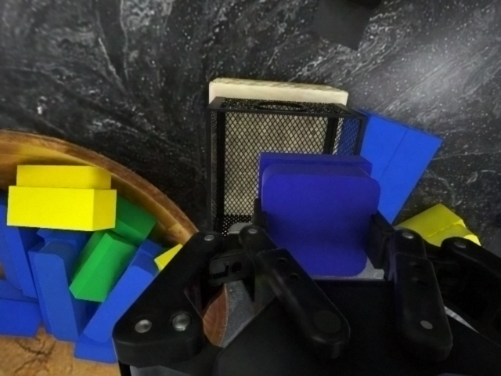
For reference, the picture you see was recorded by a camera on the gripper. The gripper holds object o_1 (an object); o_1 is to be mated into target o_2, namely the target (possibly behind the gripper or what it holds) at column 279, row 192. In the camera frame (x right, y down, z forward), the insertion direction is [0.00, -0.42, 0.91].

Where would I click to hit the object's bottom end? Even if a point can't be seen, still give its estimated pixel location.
(306, 200)

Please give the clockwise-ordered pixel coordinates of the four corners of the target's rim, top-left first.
(210, 110), (362, 118), (333, 257), (211, 251)

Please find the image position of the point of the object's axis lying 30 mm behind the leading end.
(313, 221)

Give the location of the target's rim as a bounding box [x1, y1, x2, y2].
[210, 110, 362, 257]

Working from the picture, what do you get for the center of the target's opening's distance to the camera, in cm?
19.8 cm

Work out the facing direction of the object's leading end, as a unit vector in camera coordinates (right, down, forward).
[0.03, -0.35, 0.94]

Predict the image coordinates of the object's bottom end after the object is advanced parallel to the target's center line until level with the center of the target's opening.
(303, 194)

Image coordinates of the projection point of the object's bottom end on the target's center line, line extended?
(280, 198)

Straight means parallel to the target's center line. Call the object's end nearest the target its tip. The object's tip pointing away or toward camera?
away

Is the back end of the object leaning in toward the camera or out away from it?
toward

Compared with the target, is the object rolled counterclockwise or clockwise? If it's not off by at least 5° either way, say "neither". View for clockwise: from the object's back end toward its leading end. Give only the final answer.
neither

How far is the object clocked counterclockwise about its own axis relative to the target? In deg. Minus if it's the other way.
+1

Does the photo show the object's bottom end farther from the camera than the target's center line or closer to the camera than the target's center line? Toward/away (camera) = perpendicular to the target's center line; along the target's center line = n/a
farther

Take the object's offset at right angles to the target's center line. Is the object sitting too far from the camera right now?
Yes
